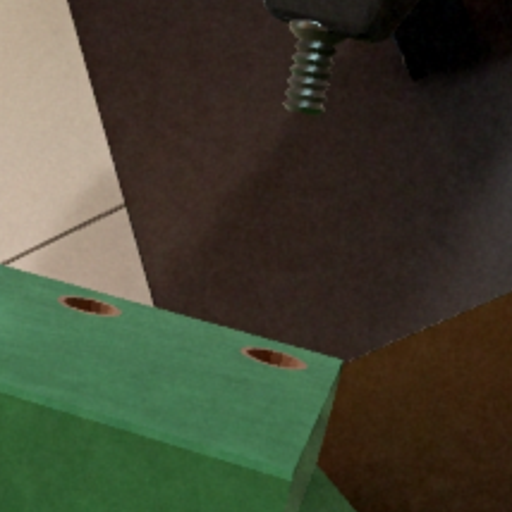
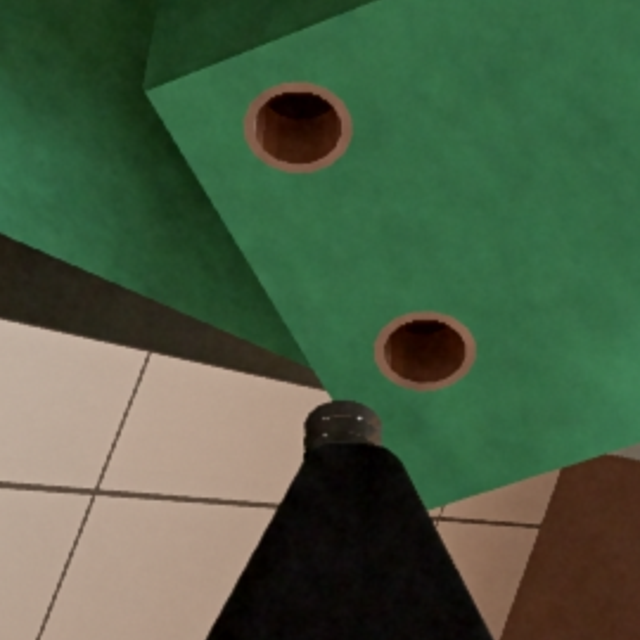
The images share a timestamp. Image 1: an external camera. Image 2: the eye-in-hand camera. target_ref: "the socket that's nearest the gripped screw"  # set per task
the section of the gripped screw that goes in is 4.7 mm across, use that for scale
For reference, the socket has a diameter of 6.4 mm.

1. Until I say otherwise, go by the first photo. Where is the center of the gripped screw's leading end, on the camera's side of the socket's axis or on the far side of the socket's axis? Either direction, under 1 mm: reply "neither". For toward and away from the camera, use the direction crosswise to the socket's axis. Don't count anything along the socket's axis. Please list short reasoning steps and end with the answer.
The first photo: leading end at [303, 112], socket at [273, 358]
The second photo: leading end at [343, 420], socket at [297, 128]
Let g be the gap along the axis, d the offset away from the first photo's camera, and s the offset to the right in the first photo
s ≈ -3.7 mm
In the first photo it looks 27.4 mm out along the axis: 0.97 g + 0.23 d = 27.4
In the second photo it looks 3.7 mm across the axis (right is positive): -0.83 d - 0.56 s = 3.7
Solving: g = 28.7 mm, d = -2.0 mm
Final answer: Camera's side

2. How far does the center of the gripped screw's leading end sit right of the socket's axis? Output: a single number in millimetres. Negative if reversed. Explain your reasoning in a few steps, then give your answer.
Leading end at [303, 112], socket at [273, 358]
Gap along the axis ≈ 28.6 mm
Pushed straight in, it lands at [242, 353]
Its miss has a component of 31.8 px left
Scale that way ≈ 8.63 px/mm
Offset = 31.8 / 8.63 = 3.7 mm
Final answer: -3.7

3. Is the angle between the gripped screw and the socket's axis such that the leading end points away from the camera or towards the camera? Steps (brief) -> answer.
If it were straight, the gripped screw would be seen about 88° from end-on
It's seen about 90° from end-on
Its back end leans 90 - 88 = 2° away from the camera, so its leading end points towards the camera
Final answer: Towards

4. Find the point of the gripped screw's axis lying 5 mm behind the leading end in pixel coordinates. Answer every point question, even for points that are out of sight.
[311, 68]

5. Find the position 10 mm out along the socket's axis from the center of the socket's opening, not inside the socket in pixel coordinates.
[294, 276]

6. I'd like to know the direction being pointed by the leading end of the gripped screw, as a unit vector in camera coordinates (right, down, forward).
[-0.17, 0.97, 0.16]

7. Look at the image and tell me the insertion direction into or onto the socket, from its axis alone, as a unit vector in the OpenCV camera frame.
[-0.22, 0.96, 0.20]

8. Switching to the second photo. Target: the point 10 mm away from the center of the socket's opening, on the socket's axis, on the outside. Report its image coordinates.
[293, 208]

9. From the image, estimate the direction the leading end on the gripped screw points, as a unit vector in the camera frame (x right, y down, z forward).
[0.04, -0.54, 0.84]

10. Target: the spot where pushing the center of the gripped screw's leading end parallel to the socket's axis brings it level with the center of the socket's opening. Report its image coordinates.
[346, 152]
